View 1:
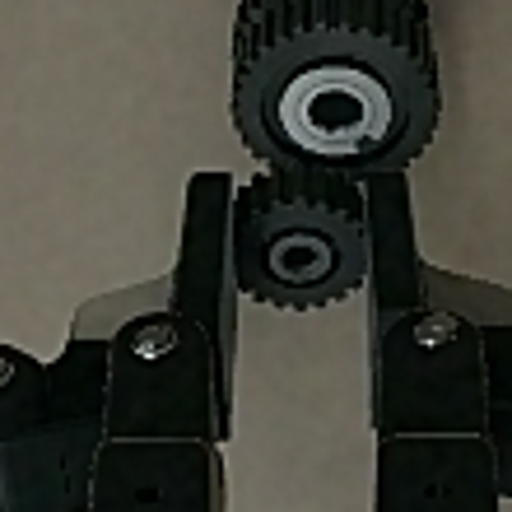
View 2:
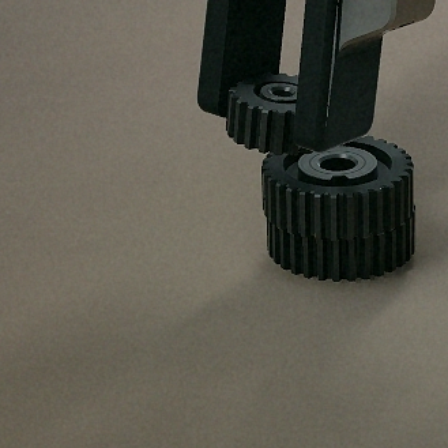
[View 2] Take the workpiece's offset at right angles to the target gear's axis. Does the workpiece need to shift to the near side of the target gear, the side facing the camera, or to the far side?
far

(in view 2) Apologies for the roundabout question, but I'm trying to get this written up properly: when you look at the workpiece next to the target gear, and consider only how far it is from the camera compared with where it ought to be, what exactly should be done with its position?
Move it farther from the camera

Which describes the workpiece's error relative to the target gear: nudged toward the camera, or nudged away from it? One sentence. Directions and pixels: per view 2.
It's nudged toward the camera.

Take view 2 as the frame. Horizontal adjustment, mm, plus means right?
12.3 mm

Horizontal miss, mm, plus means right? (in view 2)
-12.3 mm

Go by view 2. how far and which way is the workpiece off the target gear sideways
12.3 mm left

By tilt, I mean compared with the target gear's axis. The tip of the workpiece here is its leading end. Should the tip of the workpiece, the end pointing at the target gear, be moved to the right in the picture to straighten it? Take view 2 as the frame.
Yes

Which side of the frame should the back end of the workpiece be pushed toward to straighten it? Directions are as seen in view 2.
Left
